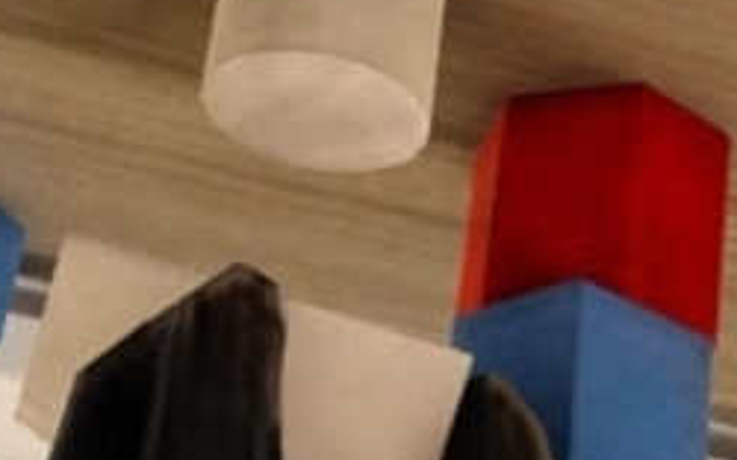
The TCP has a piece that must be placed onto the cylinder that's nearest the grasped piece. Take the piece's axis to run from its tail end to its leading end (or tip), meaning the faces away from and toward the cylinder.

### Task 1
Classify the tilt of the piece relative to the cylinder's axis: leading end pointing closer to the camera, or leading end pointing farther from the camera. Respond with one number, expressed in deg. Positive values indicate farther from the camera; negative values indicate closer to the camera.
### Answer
-20
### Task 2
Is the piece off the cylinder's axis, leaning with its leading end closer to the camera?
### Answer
yes
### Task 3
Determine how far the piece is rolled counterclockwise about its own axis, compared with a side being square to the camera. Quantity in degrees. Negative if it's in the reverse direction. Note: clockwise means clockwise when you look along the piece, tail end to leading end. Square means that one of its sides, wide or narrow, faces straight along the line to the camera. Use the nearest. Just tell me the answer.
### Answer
-31
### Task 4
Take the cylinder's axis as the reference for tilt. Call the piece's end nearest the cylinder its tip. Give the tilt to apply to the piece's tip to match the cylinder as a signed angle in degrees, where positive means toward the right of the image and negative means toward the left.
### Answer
-8°
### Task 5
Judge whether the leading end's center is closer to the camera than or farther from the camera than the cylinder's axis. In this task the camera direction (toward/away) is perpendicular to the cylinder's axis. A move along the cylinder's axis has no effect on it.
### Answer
farther
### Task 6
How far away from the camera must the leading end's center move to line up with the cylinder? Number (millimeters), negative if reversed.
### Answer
-12.6
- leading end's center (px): [250, 287]
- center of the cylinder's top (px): [315, 119]
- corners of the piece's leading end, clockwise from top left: [64, 230], [284, 294], [476, 356], [227, 282]
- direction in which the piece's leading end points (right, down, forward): [0.30, -0.95, -0.06]
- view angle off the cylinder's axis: 61 deg
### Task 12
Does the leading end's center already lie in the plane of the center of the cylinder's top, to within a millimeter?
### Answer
no
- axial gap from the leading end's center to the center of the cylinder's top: 19.2 mm
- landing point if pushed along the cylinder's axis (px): [270, 157]
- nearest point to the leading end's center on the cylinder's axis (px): [294, 257]
